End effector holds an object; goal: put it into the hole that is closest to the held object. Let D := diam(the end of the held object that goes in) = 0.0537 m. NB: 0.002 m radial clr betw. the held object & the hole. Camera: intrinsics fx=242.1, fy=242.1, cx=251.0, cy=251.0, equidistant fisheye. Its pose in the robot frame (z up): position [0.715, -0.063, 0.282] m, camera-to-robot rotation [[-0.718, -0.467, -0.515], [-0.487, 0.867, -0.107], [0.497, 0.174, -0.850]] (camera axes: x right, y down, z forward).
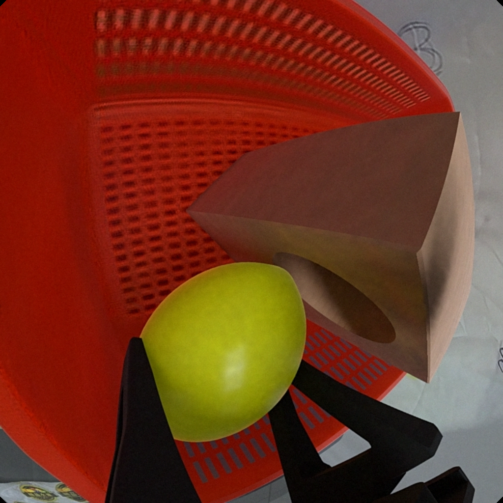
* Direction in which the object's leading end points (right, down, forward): [0.63, -0.75, 0.20]

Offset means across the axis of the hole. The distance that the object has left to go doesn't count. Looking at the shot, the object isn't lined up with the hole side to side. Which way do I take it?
Right
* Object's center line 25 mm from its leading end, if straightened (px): (242, 324)

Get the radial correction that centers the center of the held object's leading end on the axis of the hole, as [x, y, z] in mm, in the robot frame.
[-18.2, 4.1, 10.9]
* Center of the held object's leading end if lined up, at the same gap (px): (327, 306)

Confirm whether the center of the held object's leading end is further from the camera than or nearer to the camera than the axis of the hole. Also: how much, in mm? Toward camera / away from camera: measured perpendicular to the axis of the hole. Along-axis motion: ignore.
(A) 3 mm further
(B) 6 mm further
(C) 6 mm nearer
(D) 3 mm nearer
C

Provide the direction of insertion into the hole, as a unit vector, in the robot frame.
[-0.22, -0.98, 0.00]
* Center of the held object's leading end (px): (285, 271)
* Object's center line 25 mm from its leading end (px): (242, 324)
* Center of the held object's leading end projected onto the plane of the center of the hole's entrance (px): (289, 266)
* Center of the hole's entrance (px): (330, 302)

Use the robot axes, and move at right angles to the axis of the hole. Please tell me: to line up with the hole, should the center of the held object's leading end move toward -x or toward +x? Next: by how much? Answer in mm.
18 mm -x

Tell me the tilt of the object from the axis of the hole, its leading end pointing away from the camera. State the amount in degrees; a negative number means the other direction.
-1
